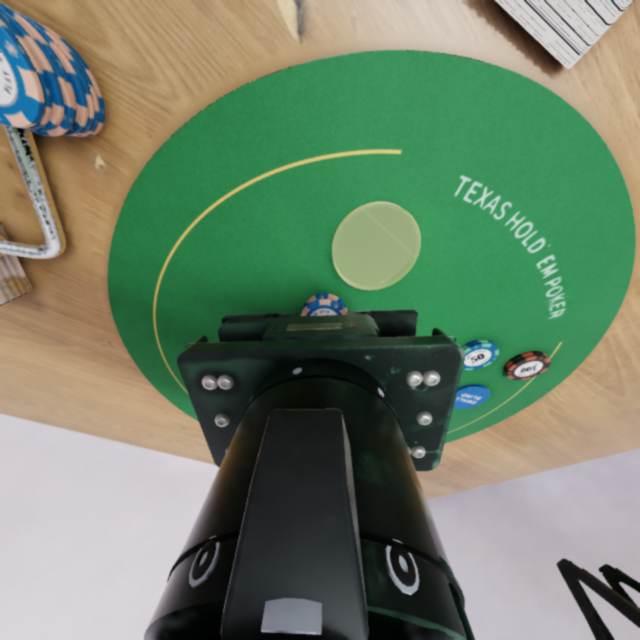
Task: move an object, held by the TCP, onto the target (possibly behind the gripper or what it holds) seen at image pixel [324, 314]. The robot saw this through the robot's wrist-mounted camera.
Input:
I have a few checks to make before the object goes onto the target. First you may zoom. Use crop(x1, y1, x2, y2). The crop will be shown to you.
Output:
crop(280, 280, 380, 380)
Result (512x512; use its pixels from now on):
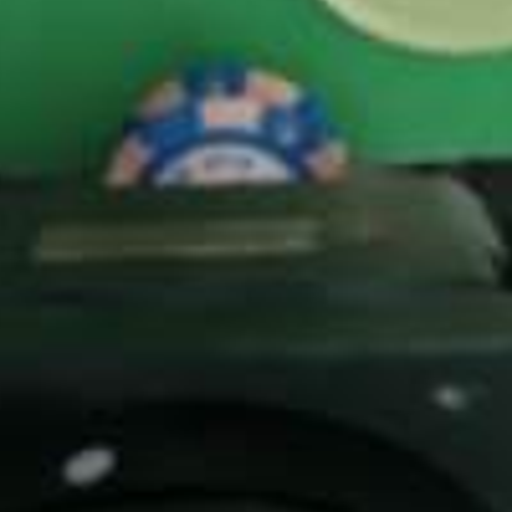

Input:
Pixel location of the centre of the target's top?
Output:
(228,175)

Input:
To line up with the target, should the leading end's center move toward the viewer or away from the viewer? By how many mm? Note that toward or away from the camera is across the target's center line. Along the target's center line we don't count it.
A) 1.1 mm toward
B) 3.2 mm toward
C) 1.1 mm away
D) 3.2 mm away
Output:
D

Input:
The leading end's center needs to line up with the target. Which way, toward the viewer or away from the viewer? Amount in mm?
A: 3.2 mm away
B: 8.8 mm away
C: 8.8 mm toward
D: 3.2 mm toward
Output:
A

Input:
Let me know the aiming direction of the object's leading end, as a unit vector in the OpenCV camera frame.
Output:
[0.03, -0.51, 0.86]

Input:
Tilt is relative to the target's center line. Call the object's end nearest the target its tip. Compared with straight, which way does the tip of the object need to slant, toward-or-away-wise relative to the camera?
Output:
Toward the camera

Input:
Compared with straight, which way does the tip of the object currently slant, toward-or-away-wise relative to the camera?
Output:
Away from the camera

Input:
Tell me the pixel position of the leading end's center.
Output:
(226,207)

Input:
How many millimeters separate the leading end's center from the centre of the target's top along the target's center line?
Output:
13.2 mm

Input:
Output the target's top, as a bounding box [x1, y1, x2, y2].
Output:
[114, 76, 342, 262]

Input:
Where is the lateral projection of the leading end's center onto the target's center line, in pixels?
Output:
(228,223)

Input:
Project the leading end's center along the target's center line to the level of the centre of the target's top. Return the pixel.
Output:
(226,160)

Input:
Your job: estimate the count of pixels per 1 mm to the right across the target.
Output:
5.8

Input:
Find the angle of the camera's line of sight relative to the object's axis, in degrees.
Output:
31 deg
